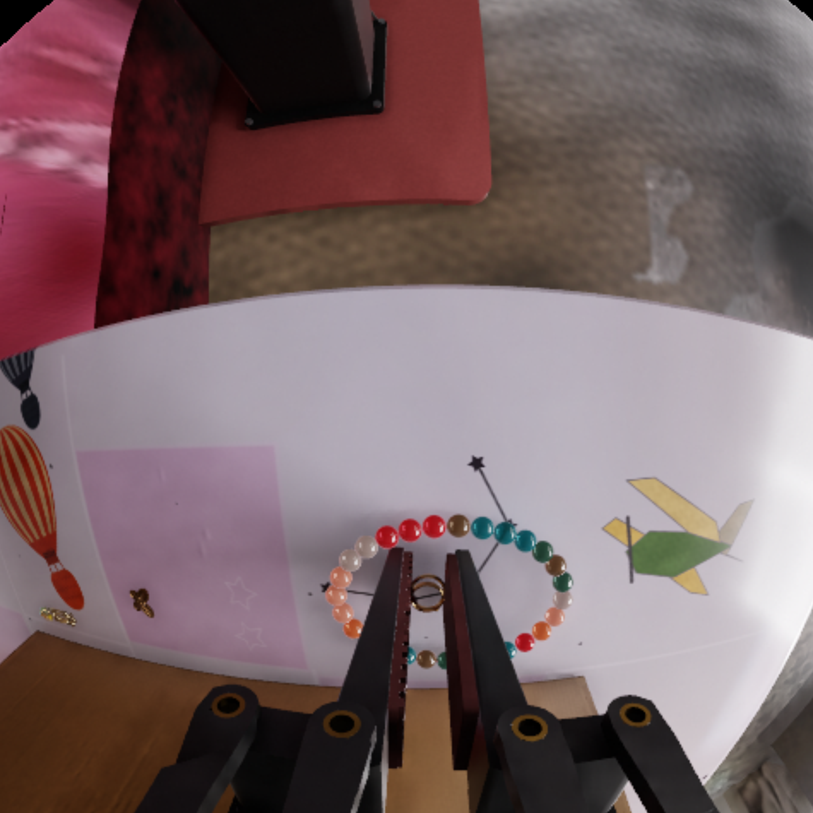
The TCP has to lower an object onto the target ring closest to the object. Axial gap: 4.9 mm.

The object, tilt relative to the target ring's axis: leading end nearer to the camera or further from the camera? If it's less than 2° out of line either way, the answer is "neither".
Further
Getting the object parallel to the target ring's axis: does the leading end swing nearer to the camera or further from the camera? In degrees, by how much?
Nearer, 22°
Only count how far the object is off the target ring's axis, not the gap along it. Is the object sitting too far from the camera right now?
No
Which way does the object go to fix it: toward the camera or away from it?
Away from the camera, 6 mm.
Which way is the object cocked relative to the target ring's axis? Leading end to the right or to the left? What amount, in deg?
Left, 1°
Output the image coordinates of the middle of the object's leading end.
[426, 592]
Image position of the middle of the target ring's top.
[427, 599]
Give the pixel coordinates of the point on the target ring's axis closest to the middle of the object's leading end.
[427, 607]
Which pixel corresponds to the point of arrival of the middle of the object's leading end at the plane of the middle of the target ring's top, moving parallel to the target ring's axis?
[426, 584]
